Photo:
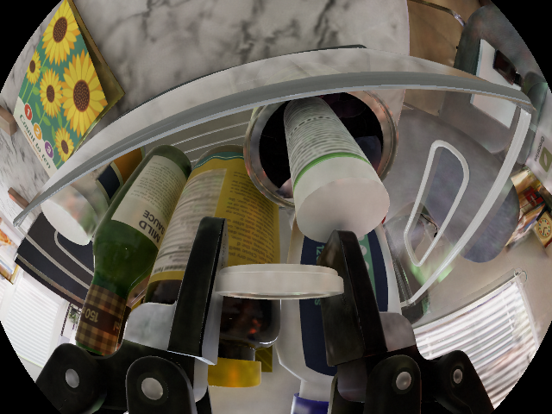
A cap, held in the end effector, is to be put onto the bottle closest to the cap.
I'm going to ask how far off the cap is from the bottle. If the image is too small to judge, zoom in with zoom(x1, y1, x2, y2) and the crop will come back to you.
zoom(160, 60, 470, 370)
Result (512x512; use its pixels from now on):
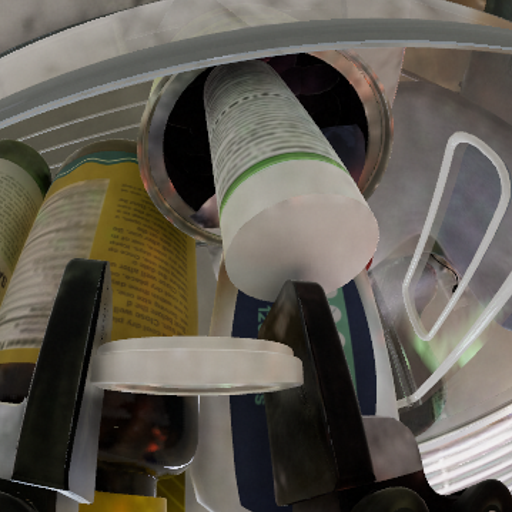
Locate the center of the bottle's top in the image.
[305, 257]
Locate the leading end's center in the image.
[195, 356]
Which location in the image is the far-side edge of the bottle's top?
[303, 302]
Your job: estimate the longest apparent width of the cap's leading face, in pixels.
196 px
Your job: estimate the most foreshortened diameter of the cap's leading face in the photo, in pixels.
33 px
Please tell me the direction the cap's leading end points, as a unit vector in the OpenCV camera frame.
[0.01, -0.88, 0.48]
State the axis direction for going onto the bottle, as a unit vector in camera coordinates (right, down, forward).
[-0.01, -0.71, 0.70]
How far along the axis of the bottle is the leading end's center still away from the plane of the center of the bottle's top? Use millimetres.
14.7 mm
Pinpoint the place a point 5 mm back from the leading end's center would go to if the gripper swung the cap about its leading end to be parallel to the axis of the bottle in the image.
[195, 384]
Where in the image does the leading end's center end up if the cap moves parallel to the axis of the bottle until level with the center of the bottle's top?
[193, 284]
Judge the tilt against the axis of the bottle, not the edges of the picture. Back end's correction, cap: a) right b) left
a
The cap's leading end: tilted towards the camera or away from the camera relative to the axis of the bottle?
Towards
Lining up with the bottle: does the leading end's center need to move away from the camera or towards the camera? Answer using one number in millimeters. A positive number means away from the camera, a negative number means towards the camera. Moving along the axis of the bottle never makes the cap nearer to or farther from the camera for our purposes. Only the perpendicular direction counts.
-2.5
